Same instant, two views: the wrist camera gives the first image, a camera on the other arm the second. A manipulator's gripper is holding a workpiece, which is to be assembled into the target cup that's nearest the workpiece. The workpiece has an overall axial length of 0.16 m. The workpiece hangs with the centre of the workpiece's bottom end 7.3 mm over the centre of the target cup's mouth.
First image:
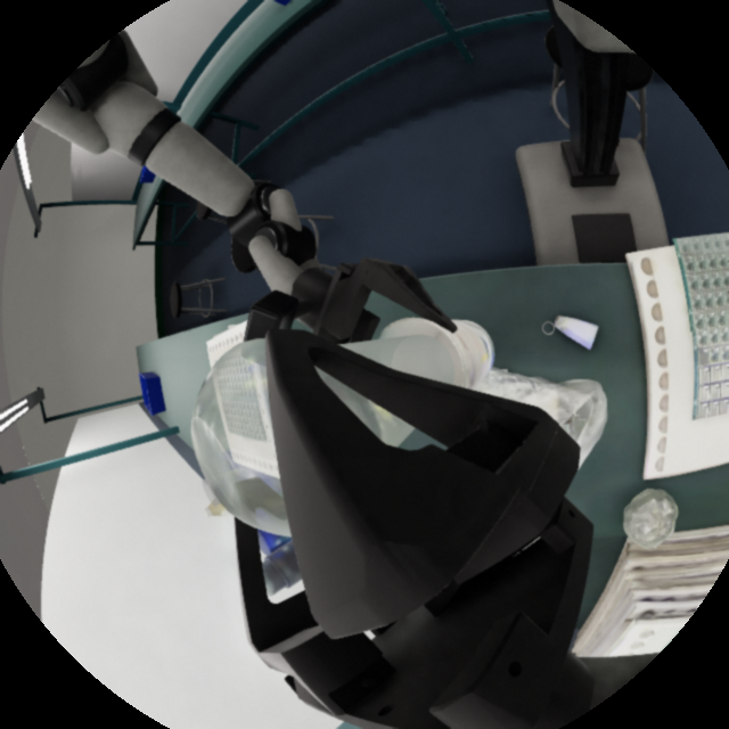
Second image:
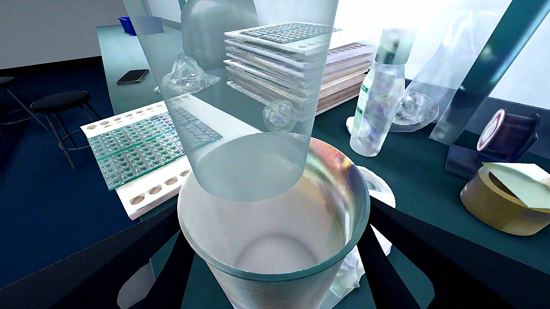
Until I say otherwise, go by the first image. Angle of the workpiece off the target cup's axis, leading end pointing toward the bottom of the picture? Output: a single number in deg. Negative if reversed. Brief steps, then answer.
Leading end at (421, 369)
50 mm back along its center line: (385, 387)
If it were straight, that would be at (384, 384)
The difference has a component of 4.2 px toward the bottom of the picture
At about 1.67 px/mm, that's 4.2 / 1.67 = 2.5 mm
Its rear end leans asin(2.5 / 50) = 3° that way, so its leading end points toward the top of the picture
Answer: -3
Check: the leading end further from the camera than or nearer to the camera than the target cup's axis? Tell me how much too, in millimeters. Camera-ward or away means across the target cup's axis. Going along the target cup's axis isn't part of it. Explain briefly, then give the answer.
The first image: leading end at (421, 369), target cup at (413, 373)
The second image: leading end at (250, 160), target cup at (273, 180)
Let g be the gap along the axis, d the offset away from the first image's camera, and s the offset downward in the first image
s ≈ -0.5 mm
In the first image it looks -7.1 mm out along the axis: 0.51 g + 0.86 d = -7.1
In the second image it looks 10.0 mm out along the axis: 0.7 g - 0.41 d + 0.59 s = 10.0
Solving: g = 7.3 mm, d = -12.6 mm
Answer: Nearer, 12.6 mm
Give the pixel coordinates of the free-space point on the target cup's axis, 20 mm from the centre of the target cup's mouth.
(400, 378)
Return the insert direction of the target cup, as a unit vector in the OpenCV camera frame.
[0.61, -0.16, 0.77]
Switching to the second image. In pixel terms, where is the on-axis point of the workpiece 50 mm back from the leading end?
(240, 44)
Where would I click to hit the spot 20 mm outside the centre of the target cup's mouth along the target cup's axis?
(272, 146)
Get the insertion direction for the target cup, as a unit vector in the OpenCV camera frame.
[0.03, 0.78, 0.62]
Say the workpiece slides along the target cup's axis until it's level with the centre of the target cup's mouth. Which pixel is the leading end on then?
(252, 171)
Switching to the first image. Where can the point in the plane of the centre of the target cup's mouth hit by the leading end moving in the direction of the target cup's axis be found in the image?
(425, 367)
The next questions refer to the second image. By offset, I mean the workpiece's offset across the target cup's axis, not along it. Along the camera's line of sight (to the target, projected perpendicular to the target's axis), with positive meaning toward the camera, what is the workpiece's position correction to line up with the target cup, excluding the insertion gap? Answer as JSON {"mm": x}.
{"mm": 7.6}
